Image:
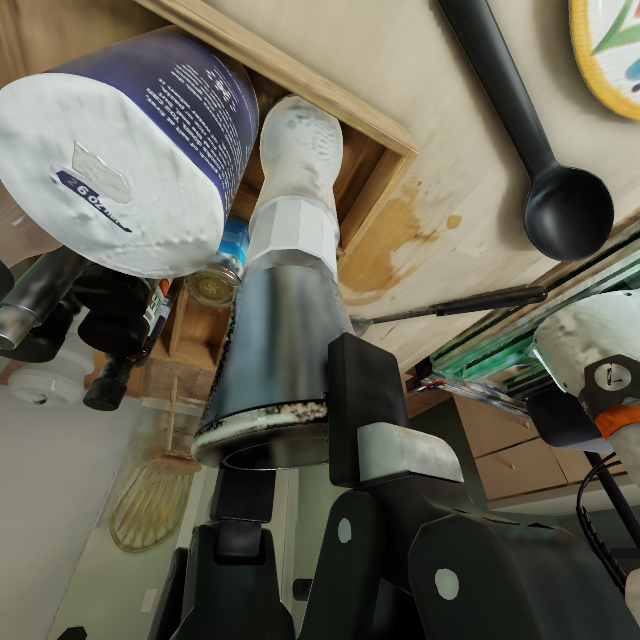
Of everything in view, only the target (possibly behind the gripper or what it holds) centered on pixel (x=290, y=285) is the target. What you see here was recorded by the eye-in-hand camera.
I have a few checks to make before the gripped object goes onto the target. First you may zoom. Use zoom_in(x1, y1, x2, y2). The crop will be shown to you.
zoom_in(50, 180, 390, 520)
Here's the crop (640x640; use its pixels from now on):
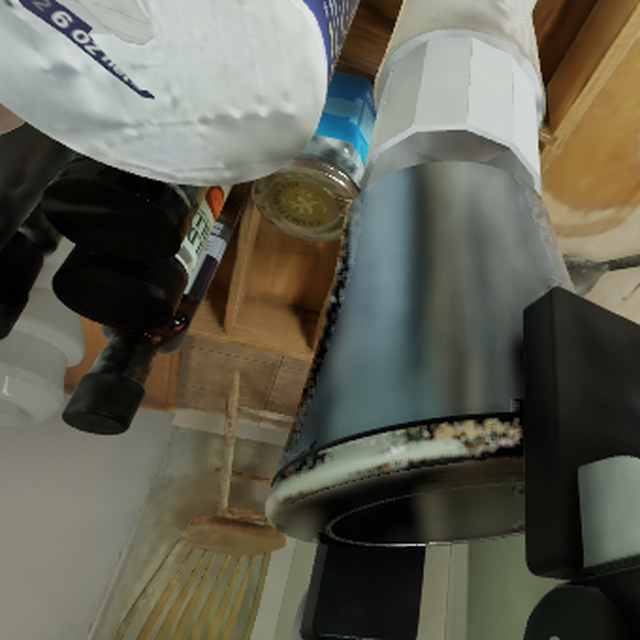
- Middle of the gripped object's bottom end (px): [448, 233]
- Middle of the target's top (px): [452, 198]
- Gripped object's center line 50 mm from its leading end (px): [463, 449]
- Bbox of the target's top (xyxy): [362, 125, 539, 255]
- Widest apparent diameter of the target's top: 179 px
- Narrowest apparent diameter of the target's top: 130 px
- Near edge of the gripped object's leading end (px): [456, 159]
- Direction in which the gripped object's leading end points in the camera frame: [-0.11, -0.82, 0.57]
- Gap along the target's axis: 5 mm
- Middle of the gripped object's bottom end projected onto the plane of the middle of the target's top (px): [450, 217]
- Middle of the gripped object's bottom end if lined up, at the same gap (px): [451, 214]
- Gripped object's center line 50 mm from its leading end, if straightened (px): [431, 441]
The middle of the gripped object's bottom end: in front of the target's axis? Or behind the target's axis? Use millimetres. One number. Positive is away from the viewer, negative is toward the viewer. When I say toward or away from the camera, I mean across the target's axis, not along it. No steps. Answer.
6
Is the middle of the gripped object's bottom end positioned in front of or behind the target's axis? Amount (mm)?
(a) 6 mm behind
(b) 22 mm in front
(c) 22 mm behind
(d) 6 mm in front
a
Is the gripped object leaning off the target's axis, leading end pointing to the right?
No
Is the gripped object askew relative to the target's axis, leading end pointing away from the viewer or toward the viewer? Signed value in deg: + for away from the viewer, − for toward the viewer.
-4
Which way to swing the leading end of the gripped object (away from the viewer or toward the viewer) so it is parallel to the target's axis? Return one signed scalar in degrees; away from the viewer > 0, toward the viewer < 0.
4
